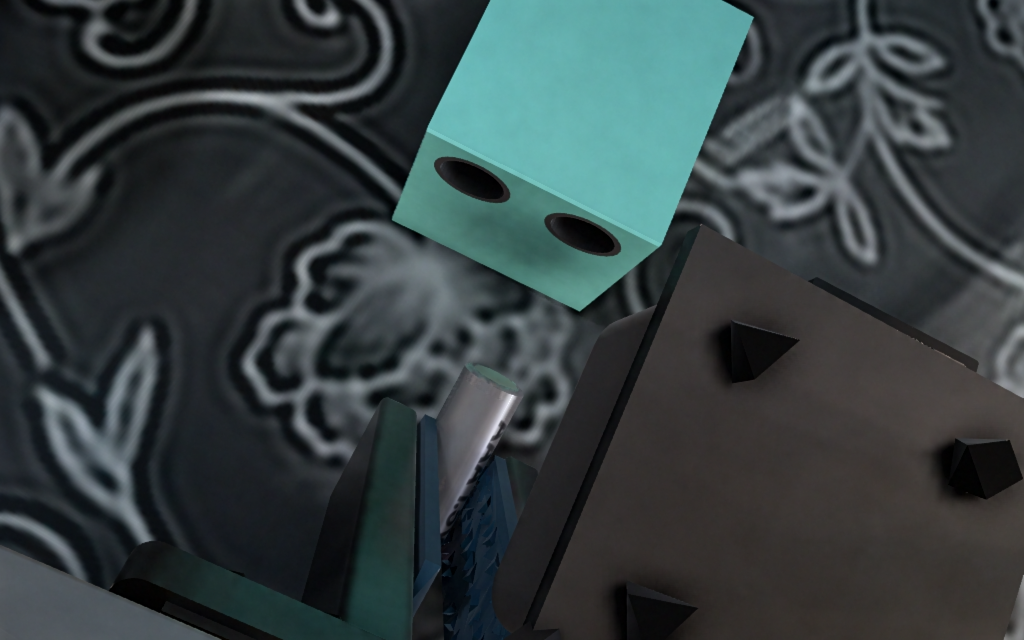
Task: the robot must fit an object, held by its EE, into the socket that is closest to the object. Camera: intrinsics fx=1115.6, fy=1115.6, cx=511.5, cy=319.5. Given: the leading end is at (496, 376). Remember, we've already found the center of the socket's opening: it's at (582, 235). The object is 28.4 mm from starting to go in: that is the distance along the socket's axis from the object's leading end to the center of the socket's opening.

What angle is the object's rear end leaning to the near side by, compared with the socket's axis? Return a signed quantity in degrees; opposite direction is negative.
-25
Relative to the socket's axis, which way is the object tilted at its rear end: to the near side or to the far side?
far side
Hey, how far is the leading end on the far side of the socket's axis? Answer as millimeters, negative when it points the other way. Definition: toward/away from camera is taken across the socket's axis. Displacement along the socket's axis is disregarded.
-2.6
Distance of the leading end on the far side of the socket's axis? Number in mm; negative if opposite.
-2.6
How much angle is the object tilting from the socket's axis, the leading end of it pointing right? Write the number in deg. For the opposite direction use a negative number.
+5
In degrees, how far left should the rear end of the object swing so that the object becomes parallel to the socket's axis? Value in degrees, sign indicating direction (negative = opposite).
-5
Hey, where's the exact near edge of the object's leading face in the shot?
(492, 381)
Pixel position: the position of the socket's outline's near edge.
(588, 222)
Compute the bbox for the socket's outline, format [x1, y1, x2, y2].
[550, 216, 614, 252]
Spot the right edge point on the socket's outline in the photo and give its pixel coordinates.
(614, 248)
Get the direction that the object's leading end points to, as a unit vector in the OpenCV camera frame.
[0.47, -0.87, -0.13]
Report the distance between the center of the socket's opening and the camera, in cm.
18.5 cm
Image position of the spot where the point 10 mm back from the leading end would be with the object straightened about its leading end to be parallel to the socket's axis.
(471, 434)
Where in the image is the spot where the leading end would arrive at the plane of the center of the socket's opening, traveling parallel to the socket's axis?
(564, 220)
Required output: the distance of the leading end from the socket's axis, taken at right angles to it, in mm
4.4 mm
